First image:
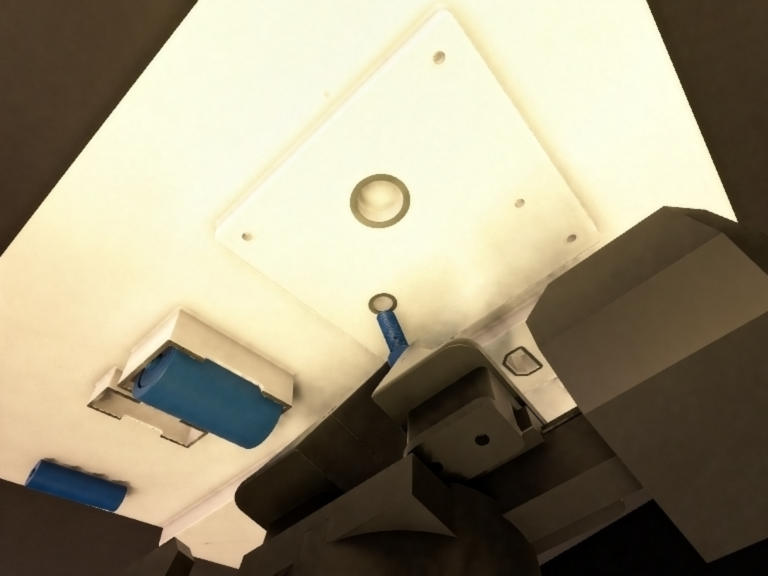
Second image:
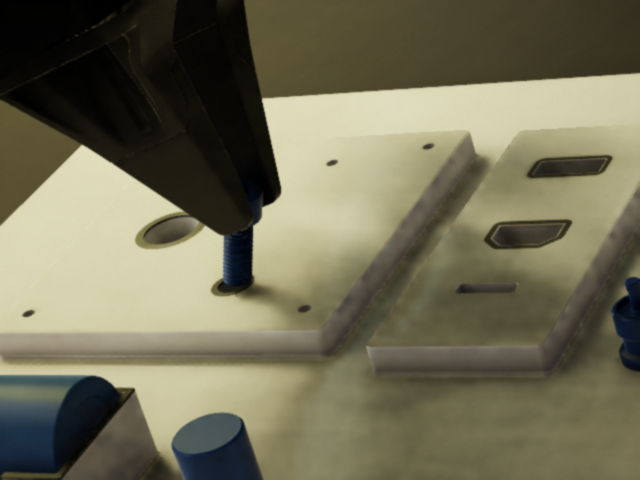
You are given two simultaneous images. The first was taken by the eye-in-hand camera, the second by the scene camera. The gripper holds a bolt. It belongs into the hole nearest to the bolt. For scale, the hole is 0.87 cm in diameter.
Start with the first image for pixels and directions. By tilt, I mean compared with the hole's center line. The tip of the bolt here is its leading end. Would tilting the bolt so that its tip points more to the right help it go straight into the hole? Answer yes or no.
yes
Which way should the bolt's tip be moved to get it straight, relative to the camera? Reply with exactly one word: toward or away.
away
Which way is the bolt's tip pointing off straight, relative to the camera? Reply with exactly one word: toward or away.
toward
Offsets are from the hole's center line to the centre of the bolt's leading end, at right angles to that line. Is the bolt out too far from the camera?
Yes
